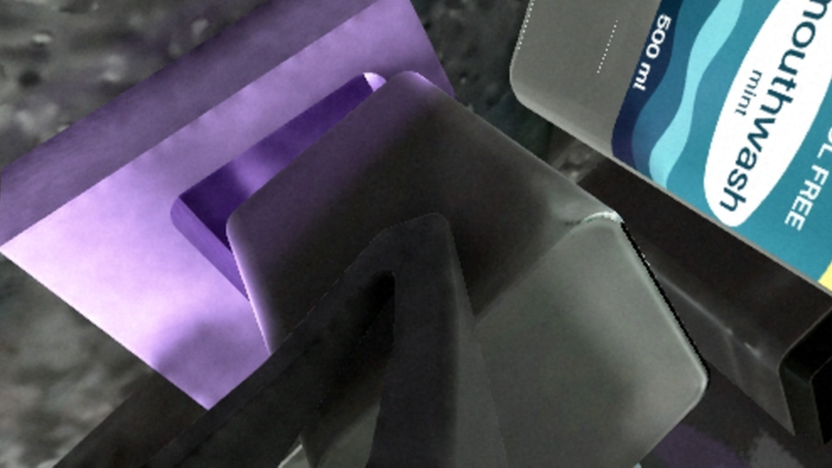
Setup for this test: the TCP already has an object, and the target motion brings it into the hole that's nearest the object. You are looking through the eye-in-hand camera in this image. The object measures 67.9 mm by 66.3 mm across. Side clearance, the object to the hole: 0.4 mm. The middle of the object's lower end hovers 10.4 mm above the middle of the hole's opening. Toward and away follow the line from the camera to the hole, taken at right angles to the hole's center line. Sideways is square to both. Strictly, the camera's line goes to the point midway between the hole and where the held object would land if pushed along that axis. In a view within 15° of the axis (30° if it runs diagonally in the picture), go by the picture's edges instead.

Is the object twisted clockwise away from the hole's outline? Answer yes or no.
No
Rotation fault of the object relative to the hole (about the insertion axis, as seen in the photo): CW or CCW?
CCW
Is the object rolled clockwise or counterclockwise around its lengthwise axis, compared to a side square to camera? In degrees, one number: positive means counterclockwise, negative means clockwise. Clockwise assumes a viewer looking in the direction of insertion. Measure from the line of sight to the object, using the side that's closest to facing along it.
+4
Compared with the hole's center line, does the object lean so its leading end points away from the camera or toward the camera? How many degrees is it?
5° away
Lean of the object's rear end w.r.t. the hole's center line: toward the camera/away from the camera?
toward
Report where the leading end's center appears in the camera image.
(386, 220)
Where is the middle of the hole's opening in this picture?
(334, 217)
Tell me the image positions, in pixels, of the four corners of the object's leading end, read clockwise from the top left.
(212, 226), (410, 59), (523, 215), (366, 356)
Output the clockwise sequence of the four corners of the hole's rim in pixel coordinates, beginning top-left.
(157, 209), (376, 62), (466, 223), (298, 349)
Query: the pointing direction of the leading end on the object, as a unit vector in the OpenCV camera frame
[-0.46, -0.38, 0.80]
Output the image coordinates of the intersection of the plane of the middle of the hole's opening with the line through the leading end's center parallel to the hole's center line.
(372, 202)
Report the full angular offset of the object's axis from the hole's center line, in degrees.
5
